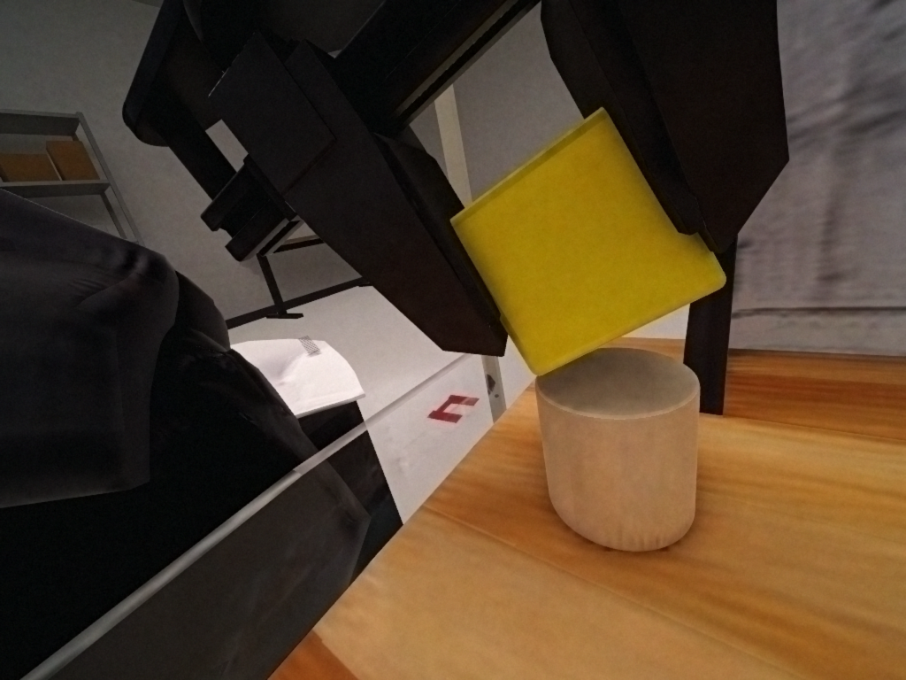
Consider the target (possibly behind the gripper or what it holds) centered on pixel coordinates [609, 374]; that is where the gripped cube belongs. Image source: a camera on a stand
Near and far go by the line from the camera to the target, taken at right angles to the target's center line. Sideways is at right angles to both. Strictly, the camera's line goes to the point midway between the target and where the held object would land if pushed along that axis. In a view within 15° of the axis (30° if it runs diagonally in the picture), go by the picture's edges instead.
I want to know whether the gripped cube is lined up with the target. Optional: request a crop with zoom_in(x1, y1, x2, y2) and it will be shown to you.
zoom_in(410, 40, 820, 450)
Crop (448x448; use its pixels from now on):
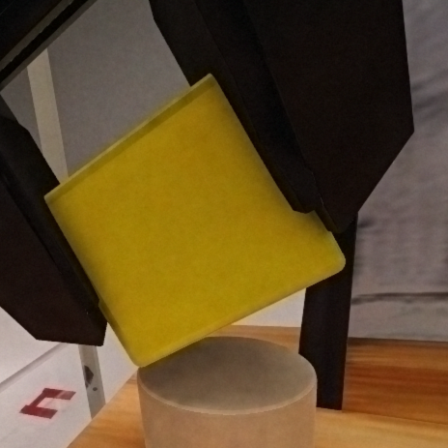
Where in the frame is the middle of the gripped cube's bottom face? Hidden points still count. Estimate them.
[216, 303]
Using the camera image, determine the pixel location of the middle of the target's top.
[218, 366]
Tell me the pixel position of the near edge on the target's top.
[220, 411]
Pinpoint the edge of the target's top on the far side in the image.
[216, 334]
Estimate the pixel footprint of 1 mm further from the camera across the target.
2.6
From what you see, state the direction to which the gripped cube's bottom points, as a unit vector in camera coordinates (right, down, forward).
[0.53, 0.84, 0.09]
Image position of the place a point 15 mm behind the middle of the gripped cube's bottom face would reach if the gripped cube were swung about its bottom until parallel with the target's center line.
[211, 212]
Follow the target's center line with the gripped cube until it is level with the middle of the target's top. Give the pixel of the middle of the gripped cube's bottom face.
[219, 364]
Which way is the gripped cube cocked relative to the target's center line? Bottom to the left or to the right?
Right
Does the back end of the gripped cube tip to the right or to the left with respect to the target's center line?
Left
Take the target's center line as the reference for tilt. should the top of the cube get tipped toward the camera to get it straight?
yes
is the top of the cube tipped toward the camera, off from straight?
no
